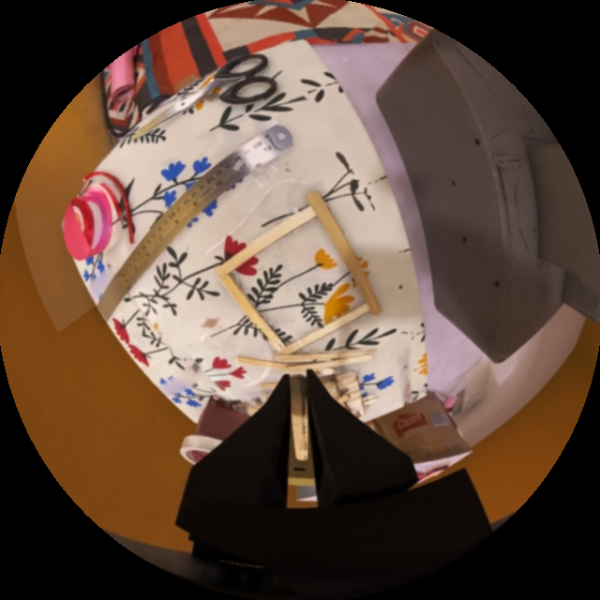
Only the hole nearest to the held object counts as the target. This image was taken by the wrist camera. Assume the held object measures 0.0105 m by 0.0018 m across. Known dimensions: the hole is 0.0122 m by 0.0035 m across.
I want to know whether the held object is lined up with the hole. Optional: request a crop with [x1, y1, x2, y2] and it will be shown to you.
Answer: [240, 410, 340, 510]
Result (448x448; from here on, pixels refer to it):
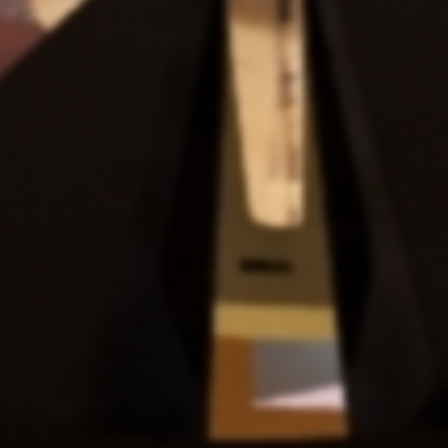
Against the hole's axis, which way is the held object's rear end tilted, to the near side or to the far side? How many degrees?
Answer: 5° to the near side
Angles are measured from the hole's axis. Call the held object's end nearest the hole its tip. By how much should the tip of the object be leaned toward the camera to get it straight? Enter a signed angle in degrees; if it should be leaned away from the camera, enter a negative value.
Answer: 5°
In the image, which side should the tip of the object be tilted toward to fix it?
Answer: Left
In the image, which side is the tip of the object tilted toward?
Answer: Right
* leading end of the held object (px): (276, 222)
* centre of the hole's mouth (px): (265, 266)
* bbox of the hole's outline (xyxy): [239, 258, 291, 274]
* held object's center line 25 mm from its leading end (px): (274, 179)
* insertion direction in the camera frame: [-0.12, 0.91, 0.40]
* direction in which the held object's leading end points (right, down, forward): [0.02, 0.90, 0.43]
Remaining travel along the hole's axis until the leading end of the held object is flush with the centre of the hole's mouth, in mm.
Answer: Hard to tell at this size: about 26 to 51 mm. A closer look would help.
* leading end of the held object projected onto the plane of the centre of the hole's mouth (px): (259, 267)
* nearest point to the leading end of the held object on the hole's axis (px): (283, 221)
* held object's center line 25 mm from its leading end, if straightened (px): (294, 175)
